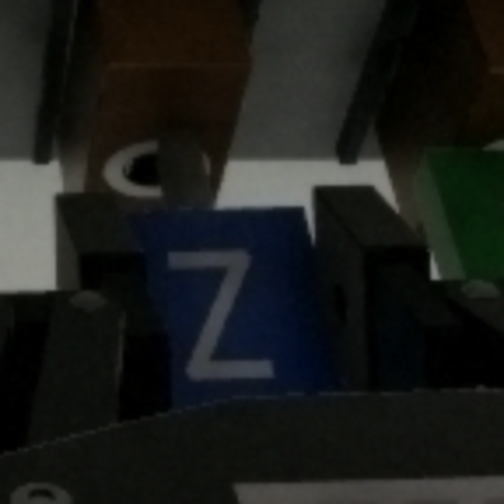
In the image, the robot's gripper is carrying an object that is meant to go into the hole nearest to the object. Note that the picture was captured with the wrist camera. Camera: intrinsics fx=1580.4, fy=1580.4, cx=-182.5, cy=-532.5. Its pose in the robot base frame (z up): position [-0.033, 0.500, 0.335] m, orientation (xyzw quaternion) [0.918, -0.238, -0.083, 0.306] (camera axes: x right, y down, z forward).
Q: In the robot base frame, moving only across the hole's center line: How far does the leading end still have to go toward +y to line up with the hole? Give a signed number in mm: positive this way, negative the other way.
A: -8.0

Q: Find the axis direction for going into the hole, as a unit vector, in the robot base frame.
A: [0.00, 0.00, -1.00]

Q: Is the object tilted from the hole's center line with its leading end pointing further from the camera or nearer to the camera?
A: nearer

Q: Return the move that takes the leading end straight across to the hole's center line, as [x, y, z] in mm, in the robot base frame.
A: [-5.5, -8.0, 0.0]

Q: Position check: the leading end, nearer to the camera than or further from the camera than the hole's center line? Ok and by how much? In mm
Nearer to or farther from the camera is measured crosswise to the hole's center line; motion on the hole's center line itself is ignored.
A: nearer, 9.2 mm

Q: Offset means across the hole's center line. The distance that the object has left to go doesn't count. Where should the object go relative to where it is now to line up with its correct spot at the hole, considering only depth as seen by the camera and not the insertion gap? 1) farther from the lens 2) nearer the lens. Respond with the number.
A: 1

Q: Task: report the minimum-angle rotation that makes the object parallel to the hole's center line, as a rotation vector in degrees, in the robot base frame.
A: [-5, 1, 0]
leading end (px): [175, 136]
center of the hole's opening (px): [156, 169]
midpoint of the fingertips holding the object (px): [214, 266]
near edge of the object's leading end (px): [173, 127]
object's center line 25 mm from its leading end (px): [216, 346]
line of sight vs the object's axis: 65°
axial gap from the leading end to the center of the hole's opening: 0.9 mm
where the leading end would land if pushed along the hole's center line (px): [173, 129]
